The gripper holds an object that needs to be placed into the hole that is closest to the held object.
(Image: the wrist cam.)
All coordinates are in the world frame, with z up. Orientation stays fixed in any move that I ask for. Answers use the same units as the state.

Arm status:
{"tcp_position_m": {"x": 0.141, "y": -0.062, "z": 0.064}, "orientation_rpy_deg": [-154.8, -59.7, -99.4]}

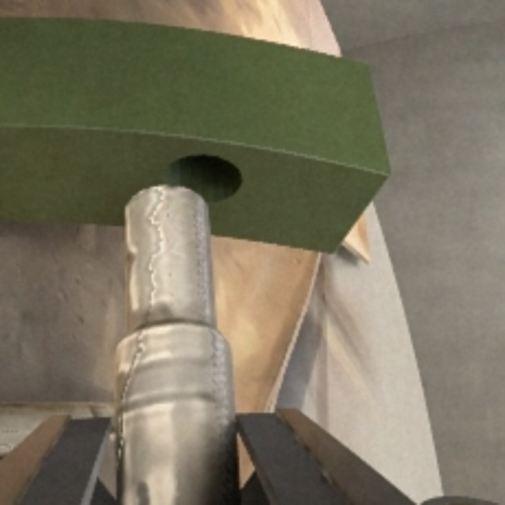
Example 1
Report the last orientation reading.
[-154.8, -59.7, -99.4]
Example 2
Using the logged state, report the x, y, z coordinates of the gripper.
{"x": 0.141, "y": -0.062, "z": 0.064}
